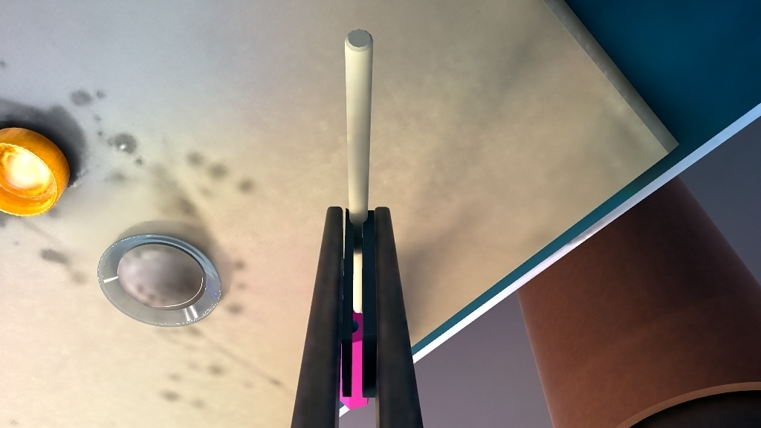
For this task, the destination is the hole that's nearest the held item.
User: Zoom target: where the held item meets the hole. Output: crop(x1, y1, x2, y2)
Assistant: crop(310, 260, 410, 360)
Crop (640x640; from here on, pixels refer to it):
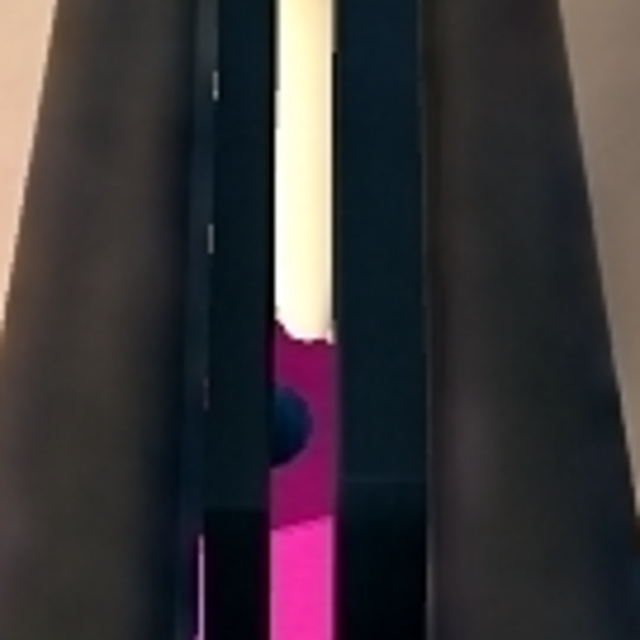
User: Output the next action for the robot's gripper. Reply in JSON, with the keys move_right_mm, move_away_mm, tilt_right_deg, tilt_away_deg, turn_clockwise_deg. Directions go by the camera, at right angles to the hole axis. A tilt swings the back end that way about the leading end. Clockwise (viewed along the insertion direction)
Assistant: {"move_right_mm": -2.9, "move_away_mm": -1.9, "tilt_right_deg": 0, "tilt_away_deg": 15, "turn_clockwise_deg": 0}
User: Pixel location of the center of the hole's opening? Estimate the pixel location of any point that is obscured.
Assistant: (263, 426)
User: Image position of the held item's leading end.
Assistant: (308, 315)
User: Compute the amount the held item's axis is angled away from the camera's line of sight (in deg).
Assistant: 16°
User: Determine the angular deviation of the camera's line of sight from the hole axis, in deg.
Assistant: 30°
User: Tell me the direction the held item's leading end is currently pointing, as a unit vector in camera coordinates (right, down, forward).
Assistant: [-0.03, 0.41, 0.91]
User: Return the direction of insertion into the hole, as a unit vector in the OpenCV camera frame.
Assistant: [-0.01, 0.63, 0.77]
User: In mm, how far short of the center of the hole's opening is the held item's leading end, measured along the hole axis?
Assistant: 9.1 mm
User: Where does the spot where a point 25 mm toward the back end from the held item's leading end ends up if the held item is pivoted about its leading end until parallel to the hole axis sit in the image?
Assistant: (299, 70)
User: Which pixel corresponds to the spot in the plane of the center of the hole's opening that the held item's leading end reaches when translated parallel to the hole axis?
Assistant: (310, 395)
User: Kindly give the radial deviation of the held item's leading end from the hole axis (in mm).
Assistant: 3.5 mm
